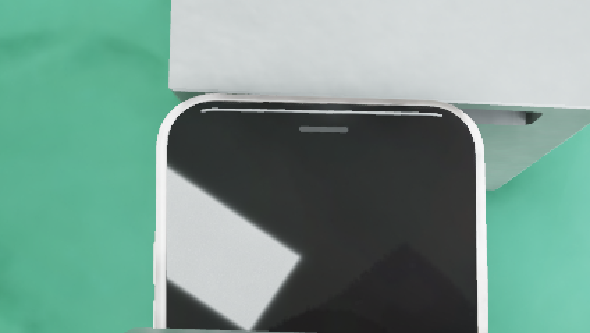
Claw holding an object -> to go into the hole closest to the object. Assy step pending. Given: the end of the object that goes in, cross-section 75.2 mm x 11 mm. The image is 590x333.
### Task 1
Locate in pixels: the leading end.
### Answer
(324, 101)
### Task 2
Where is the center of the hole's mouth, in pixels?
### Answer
(389, 113)
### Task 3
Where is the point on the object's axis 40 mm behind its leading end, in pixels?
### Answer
(324, 271)
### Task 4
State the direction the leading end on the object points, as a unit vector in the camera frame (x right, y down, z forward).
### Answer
[0.00, -1.00, 0.04]
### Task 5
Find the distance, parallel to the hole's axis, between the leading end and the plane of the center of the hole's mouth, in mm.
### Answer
1.2 mm
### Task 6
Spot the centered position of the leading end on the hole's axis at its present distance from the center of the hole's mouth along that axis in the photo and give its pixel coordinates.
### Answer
(389, 117)
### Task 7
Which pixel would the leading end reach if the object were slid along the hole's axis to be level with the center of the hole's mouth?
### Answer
(324, 96)
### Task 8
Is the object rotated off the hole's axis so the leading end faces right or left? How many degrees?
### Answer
Left, 1 deg
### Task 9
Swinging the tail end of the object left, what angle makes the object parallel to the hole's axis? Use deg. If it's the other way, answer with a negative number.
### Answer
1
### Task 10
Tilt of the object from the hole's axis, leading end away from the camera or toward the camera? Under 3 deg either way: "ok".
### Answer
ok
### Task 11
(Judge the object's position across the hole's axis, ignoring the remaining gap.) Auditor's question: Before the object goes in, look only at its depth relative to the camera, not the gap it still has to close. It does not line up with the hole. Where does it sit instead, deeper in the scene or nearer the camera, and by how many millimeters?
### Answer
Nearer the camera, 11.2 mm
